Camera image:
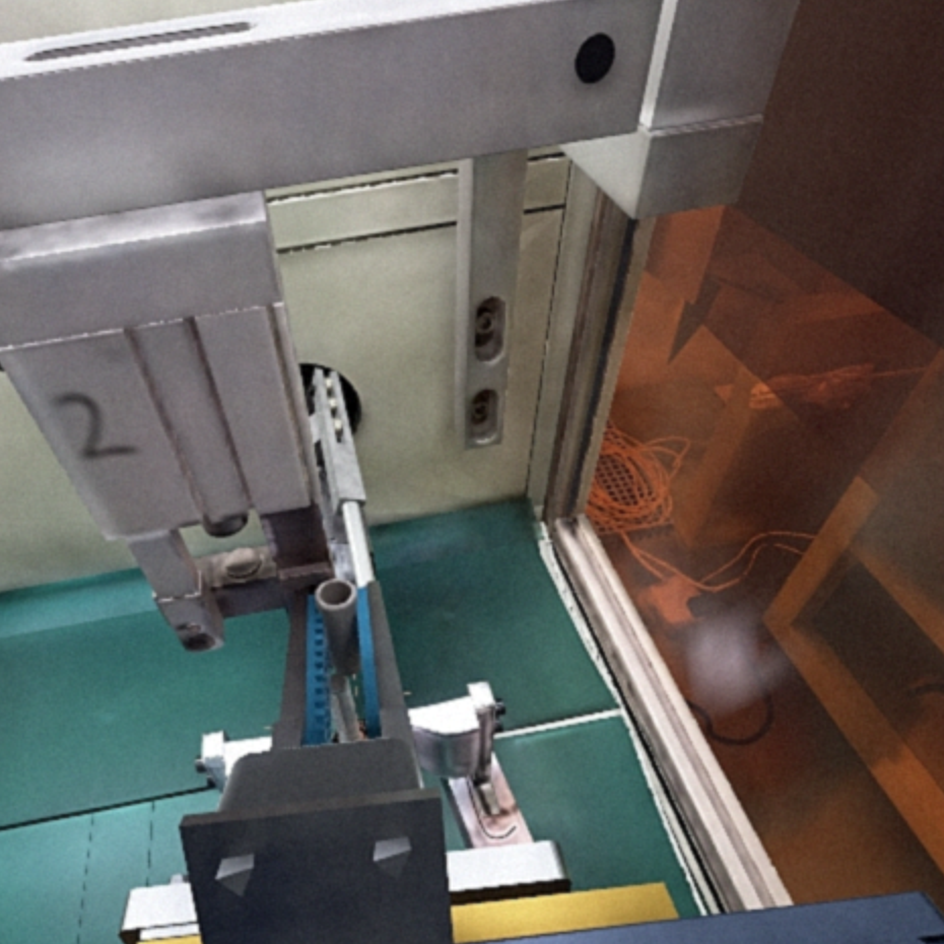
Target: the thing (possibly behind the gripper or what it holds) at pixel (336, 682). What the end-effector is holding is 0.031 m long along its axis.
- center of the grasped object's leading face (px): (347, 663)
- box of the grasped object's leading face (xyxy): [332, 650, 363, 676]
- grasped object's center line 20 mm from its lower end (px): (340, 619)
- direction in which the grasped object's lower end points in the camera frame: [0.07, 0.68, 0.73]
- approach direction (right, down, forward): [0.08, 0.63, 0.78]
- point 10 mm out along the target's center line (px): (331, 664)
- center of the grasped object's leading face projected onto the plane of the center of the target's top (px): (350, 675)
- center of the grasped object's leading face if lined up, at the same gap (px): (333, 669)
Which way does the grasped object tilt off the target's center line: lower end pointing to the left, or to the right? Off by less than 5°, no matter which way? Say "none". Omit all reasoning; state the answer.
none
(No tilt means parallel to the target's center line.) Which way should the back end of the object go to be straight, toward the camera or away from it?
Toward the camera, by 4°.
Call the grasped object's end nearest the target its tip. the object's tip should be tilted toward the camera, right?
no
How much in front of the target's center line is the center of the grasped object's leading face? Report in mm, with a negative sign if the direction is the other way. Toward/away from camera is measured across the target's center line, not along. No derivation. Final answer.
-1.0
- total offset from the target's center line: 4.8 mm
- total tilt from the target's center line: 4°
